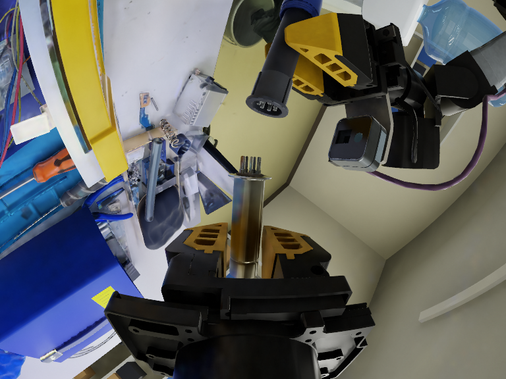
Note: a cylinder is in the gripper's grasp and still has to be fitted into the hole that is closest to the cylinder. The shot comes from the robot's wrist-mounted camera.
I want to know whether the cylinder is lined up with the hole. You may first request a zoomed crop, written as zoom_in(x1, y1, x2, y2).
zoom_in(170, 60, 350, 240)
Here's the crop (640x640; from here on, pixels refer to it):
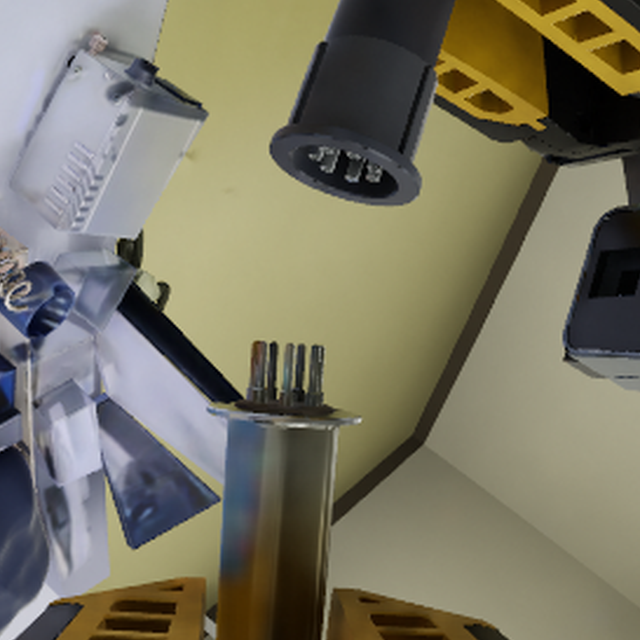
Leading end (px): (289, 342)
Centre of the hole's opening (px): (343, 172)
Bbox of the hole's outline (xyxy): [290, 146, 396, 197]
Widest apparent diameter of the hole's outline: 111 px
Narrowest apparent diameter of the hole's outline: 39 px
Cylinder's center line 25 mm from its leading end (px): (279, 475)
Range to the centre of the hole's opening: 15.9 cm
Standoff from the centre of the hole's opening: 34.5 mm
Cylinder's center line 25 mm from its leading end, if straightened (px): (246, 470)
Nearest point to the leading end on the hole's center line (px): (286, 339)
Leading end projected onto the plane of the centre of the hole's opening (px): (345, 177)
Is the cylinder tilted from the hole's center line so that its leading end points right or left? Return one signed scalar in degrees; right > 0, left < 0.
-14
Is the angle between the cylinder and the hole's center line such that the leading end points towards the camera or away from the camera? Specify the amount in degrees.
8 degrees towards
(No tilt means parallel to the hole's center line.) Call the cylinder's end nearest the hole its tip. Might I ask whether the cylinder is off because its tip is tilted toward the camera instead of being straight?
Yes
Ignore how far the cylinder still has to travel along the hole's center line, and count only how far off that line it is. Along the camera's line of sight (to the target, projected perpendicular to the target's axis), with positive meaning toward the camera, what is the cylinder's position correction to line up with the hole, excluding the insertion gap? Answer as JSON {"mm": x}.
{"mm": 2.1}
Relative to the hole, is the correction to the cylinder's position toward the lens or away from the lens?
Toward the lens
